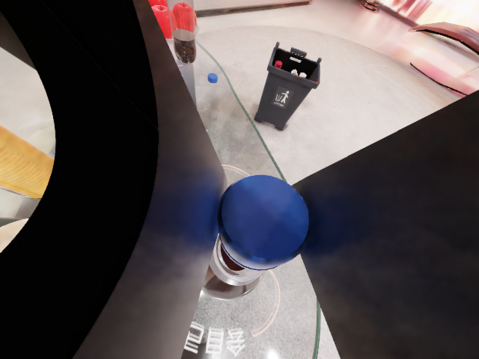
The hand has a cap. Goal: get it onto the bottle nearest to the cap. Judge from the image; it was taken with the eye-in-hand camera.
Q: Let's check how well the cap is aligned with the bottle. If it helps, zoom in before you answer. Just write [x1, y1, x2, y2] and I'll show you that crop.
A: [170, 130, 340, 300]
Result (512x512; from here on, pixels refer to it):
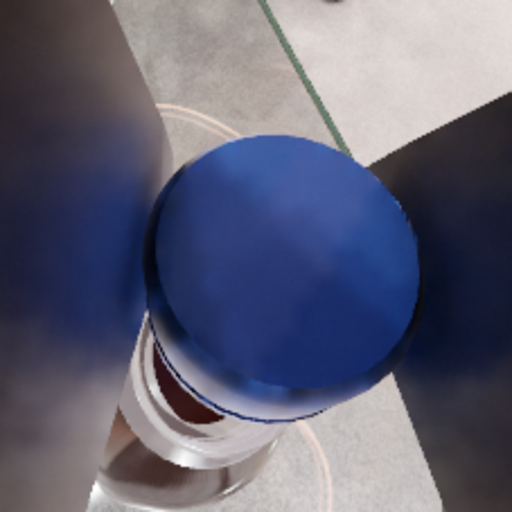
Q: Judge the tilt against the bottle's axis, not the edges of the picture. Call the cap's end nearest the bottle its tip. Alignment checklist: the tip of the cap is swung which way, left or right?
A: right
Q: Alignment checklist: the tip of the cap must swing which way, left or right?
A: left
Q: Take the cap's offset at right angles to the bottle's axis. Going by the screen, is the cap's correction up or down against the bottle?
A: The correction is down on the screen.
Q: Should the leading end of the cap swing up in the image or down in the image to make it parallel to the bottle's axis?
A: up
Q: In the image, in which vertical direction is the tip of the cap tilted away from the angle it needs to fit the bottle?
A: Down
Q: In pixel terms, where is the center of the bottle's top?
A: [227, 349]
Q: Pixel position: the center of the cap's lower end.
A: [260, 294]
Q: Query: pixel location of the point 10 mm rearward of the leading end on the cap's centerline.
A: [272, 271]
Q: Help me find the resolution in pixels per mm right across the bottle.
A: 6.9
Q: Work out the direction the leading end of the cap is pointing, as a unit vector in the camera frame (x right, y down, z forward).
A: [-0.05, 0.54, 0.84]
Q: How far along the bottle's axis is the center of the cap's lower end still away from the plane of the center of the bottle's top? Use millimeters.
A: Hard to tell from nearly end-on: about 3 to 14 mm. A look from the side would help.
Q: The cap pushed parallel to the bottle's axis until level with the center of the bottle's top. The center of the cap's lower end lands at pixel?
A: [248, 301]
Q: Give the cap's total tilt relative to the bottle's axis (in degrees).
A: 9°
